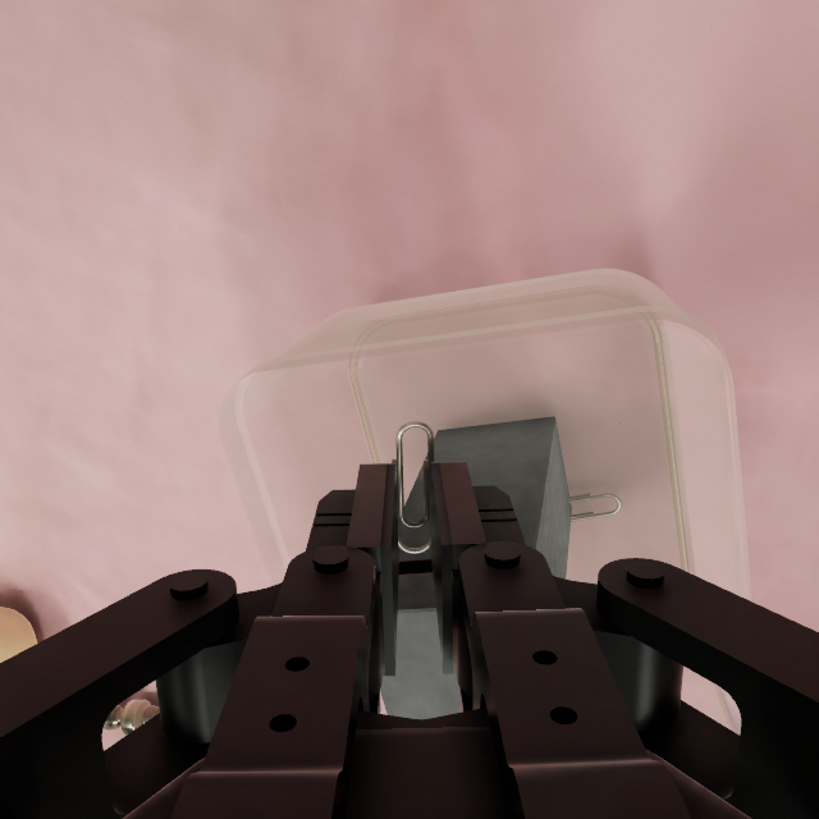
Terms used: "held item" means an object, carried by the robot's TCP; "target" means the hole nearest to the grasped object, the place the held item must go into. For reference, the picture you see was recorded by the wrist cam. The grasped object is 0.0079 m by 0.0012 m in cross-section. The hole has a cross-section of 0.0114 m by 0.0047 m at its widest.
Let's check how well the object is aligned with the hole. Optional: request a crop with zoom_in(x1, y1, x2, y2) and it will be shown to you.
zoom_in(240, 370, 530, 660)
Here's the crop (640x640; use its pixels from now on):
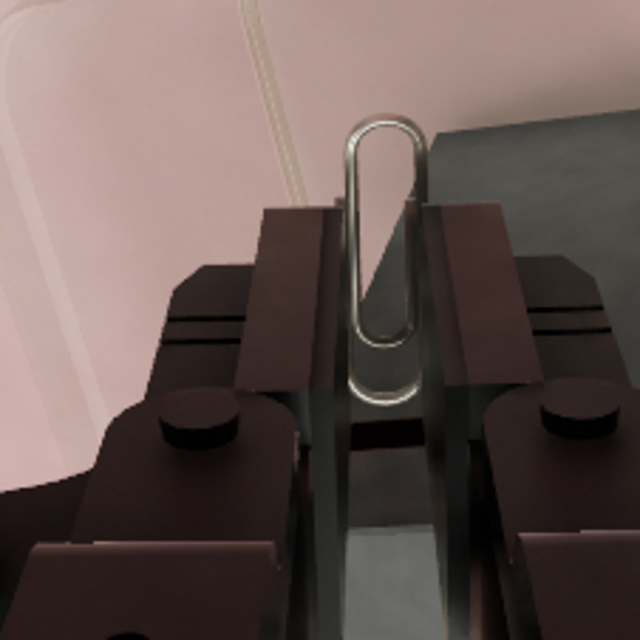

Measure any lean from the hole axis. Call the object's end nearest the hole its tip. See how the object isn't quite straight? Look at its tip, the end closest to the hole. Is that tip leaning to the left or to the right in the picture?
Left

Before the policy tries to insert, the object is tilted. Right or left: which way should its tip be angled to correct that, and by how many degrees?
Right, 11 degrees

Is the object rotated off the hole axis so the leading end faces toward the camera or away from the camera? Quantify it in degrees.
3 degrees away

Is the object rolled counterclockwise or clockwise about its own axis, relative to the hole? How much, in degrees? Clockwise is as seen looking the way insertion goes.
15 degrees counterclockwise

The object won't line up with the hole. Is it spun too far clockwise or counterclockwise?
It's spun 15° too far counterclockwise.

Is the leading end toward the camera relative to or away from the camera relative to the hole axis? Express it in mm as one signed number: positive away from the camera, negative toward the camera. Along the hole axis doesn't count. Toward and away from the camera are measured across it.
-5.2

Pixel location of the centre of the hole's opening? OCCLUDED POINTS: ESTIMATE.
[400, 433]

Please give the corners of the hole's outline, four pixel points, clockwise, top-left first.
[348, 423], [464, 414], [455, 443], [336, 451]

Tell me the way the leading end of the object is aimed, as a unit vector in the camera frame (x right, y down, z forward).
[0.02, 0.92, 0.39]

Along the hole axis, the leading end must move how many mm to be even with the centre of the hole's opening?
6.4 mm

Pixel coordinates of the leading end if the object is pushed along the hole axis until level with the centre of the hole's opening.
[402, 464]

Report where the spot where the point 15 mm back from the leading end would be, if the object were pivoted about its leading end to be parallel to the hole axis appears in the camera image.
[347, 258]
